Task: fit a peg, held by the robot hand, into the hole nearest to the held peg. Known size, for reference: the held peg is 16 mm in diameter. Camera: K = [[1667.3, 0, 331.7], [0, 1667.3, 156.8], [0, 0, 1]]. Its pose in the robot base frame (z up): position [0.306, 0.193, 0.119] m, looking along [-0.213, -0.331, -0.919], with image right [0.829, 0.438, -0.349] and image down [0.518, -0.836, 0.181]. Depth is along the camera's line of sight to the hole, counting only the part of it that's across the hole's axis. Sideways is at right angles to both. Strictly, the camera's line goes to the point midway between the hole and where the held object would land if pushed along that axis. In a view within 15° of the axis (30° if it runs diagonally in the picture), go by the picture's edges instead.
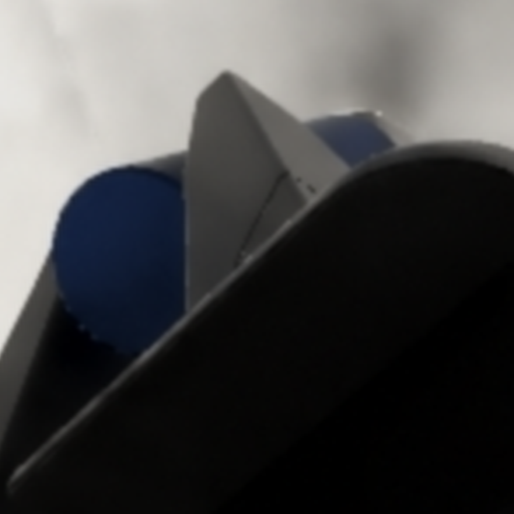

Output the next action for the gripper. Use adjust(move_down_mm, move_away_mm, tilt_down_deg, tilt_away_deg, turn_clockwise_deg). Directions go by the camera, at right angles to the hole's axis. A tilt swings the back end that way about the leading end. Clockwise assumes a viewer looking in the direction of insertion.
adjust(0.7, 2.0, 4, 2, 0)
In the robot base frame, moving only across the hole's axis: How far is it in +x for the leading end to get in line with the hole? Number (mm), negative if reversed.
-0.4
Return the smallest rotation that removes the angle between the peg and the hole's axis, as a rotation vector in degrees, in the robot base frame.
[3, 2, 0]
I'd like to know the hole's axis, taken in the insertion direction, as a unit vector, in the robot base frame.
[0.00, 0.00, -1.00]
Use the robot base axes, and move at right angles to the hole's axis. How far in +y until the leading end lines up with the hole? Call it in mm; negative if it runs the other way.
-2.1
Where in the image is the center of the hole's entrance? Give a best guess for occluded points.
(362, 182)
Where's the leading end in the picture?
(342, 186)
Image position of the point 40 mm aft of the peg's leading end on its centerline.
(182, 245)
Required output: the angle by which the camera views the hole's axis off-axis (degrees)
23°
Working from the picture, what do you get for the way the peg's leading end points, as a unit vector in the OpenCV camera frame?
[0.36, -0.11, 0.93]
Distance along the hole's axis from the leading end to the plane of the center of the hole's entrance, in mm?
10.2 mm
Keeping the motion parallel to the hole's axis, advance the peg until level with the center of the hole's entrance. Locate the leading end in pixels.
(373, 169)
